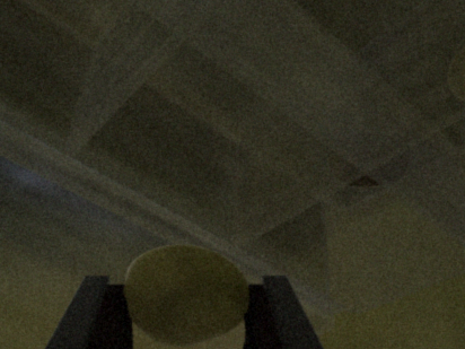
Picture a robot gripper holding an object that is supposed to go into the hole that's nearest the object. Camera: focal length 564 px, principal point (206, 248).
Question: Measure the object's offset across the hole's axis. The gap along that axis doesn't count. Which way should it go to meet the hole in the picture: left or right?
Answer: Right

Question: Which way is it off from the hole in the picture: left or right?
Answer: Left

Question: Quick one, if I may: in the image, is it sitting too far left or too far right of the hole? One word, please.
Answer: left

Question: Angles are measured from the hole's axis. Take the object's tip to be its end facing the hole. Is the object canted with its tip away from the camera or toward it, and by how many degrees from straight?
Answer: Tip away from the camera, 15°

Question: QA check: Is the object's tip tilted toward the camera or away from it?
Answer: The tip is tilted 15° away from the camera.

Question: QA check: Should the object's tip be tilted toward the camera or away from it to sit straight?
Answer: The tip should be tilted 15° toward the camera.

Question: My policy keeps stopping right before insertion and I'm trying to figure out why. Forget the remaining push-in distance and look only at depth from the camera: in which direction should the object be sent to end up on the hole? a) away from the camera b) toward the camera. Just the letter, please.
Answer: b

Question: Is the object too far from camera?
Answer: Yes

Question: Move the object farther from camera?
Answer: No
